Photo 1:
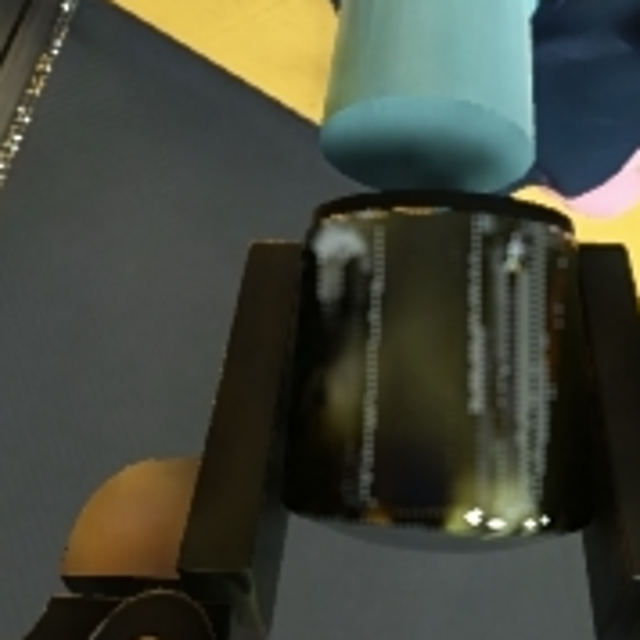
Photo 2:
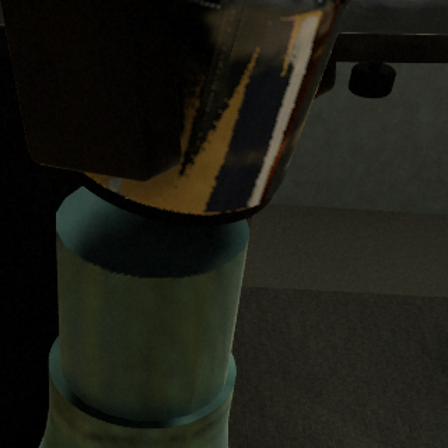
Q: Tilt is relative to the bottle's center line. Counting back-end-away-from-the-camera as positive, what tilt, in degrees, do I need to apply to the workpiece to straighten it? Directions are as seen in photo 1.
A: -9 degrees
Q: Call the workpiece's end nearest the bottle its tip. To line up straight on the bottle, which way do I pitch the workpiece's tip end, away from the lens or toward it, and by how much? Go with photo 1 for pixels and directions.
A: Away from the lens, 9°
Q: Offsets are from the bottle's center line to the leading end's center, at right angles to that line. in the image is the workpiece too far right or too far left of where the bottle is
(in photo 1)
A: too far right
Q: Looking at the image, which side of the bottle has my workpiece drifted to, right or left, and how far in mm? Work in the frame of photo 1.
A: Right, 2.8 mm
